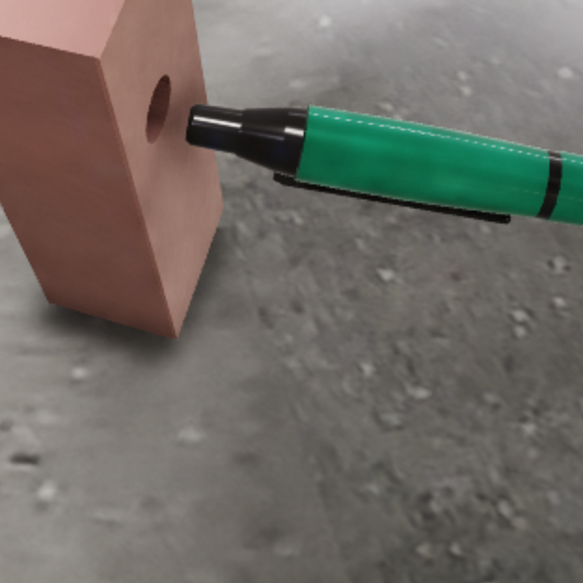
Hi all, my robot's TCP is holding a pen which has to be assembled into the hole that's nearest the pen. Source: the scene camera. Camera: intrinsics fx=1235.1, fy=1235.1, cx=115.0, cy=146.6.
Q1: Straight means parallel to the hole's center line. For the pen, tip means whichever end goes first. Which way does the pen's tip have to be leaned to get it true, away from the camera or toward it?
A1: Away
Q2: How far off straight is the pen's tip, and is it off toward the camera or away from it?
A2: 12°, toward the camera
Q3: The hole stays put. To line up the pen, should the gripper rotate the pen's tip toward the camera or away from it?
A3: Rotate the tip 12° away from the camera.
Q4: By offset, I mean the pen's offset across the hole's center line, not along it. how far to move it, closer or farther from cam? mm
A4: closer, 5.8 mm
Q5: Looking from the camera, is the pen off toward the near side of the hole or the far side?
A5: Far side
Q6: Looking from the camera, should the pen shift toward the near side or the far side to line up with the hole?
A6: Near side
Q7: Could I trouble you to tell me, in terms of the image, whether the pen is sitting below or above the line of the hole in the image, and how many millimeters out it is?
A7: Below, 1.0 mm
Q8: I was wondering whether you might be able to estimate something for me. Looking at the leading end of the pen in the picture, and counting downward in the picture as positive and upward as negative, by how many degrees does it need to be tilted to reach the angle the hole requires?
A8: -4°
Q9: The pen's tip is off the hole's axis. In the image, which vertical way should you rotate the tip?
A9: Up
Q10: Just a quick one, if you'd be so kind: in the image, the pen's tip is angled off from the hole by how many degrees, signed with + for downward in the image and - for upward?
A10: +4°
